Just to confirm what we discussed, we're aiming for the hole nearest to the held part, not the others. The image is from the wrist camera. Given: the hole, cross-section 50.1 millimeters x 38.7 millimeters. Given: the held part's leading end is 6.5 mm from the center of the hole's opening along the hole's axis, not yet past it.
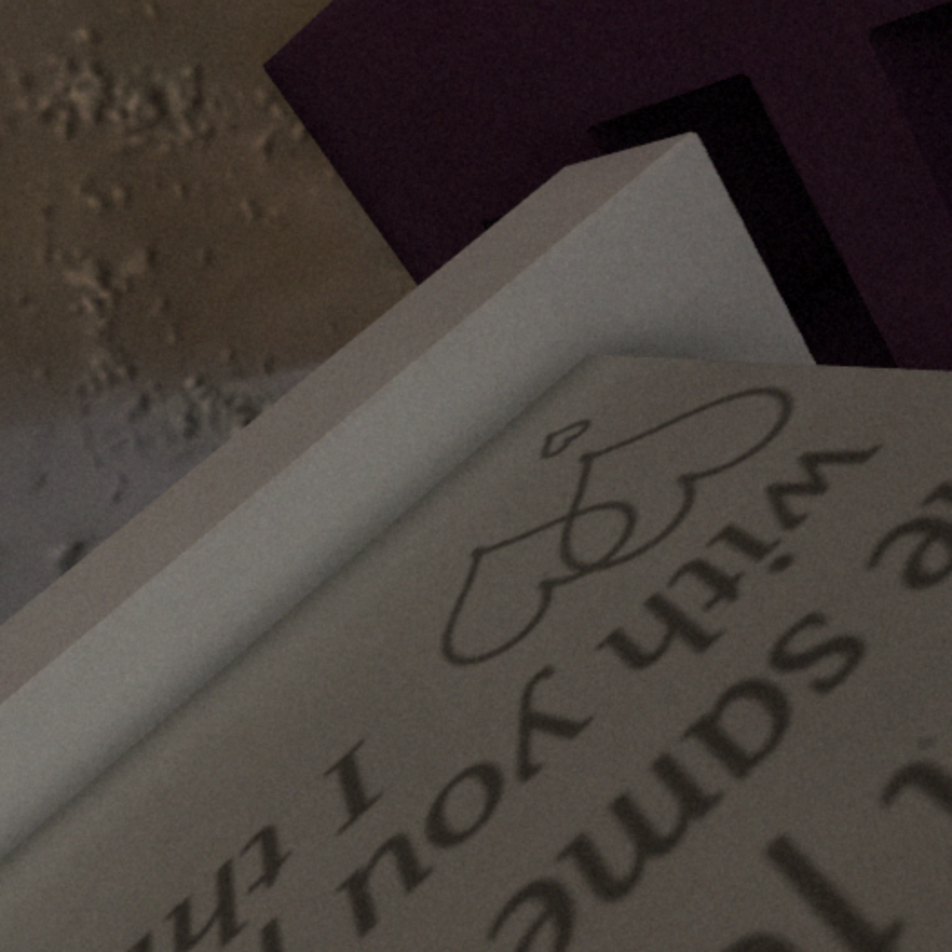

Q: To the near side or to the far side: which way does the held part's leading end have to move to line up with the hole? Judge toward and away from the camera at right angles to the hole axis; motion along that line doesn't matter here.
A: near side
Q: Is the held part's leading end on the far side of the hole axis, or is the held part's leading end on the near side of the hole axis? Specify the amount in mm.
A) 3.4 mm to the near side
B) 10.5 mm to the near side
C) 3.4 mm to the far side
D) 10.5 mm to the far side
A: C
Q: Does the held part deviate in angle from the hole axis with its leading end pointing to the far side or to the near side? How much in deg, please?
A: 1 degree to the near side
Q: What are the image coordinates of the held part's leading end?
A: (698, 279)
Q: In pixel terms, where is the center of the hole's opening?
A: (736, 247)
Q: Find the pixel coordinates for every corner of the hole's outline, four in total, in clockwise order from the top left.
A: (585, 127), (746, 71), (903, 378), (730, 372)
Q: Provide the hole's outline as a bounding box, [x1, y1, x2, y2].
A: [585, 71, 903, 378]
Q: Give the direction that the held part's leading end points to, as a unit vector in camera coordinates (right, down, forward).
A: [0.74, -0.65, 0.17]
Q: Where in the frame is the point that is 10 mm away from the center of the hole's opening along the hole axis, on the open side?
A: (693, 287)
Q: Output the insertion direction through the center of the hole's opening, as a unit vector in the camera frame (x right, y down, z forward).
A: [0.72, -0.67, 0.18]
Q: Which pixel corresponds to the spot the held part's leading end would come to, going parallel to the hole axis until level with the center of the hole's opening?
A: (725, 253)
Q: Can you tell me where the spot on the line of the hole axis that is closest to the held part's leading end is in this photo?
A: (708, 273)
